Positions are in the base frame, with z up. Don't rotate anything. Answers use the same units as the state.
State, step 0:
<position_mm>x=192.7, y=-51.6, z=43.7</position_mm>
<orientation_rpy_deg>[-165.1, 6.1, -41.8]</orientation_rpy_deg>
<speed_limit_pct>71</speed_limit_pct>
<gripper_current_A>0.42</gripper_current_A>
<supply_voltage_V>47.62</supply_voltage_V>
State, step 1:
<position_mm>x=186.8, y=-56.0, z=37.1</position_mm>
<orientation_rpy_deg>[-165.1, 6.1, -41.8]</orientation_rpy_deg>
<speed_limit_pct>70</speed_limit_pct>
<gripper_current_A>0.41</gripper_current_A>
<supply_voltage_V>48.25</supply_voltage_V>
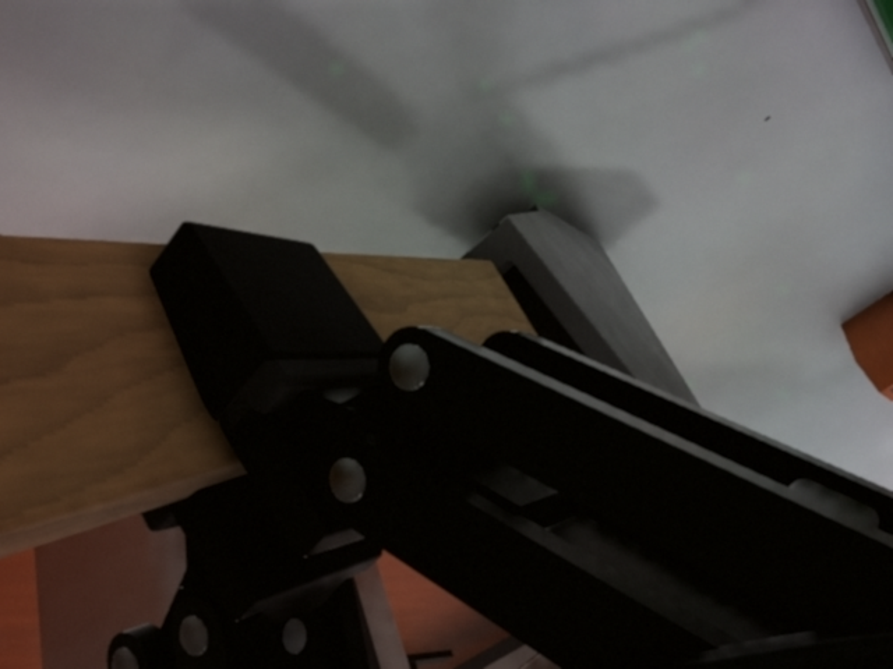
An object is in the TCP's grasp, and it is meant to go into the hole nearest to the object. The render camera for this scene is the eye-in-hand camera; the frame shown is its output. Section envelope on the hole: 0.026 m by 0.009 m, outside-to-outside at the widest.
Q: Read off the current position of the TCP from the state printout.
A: x=186.8, y=-56.0, z=37.1
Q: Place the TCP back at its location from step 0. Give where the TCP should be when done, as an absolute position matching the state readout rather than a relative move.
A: x=192.7, y=-51.6, z=43.7
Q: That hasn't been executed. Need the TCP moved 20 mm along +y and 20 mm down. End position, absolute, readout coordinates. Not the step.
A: x=186.8, y=-36.0, z=17.1
